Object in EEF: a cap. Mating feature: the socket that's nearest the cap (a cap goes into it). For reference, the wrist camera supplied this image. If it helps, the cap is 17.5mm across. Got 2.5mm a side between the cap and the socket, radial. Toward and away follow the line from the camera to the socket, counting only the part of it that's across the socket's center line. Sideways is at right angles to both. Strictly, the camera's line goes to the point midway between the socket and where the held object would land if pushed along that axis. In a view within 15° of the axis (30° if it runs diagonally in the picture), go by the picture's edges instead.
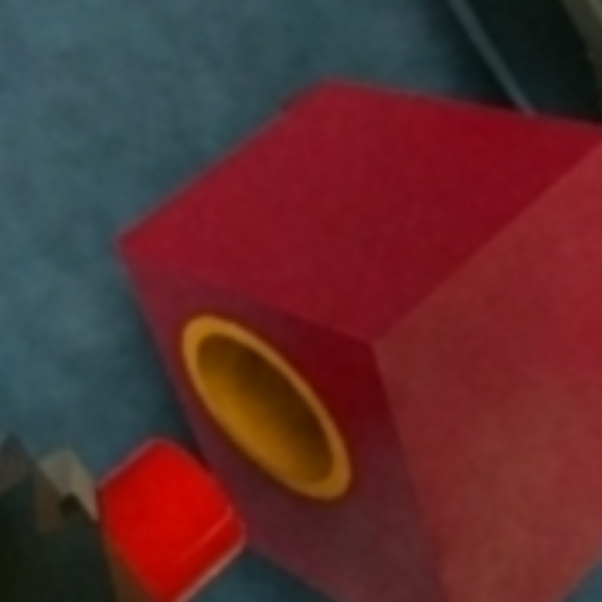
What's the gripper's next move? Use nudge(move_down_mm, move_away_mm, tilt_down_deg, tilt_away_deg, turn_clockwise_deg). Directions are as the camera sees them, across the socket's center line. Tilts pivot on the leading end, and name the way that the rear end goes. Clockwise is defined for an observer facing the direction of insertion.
nudge(-2.4, -10.5, 0, -1, 0)
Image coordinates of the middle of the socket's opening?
[261, 408]
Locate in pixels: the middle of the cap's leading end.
[197, 492]
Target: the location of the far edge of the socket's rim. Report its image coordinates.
[236, 432]
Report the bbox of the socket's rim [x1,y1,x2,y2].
[196, 333, 333, 482]
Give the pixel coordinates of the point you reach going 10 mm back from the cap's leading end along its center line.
[139, 542]
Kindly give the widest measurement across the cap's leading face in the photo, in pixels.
140
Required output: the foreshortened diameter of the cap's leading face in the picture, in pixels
42
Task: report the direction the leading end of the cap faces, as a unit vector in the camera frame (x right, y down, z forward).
[0.75, -0.57, 0.34]
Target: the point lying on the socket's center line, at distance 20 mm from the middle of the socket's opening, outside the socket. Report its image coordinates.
[143, 512]
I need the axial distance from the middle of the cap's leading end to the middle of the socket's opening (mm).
9.7
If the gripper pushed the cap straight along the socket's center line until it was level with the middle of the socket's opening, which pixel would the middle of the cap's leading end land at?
[250, 445]
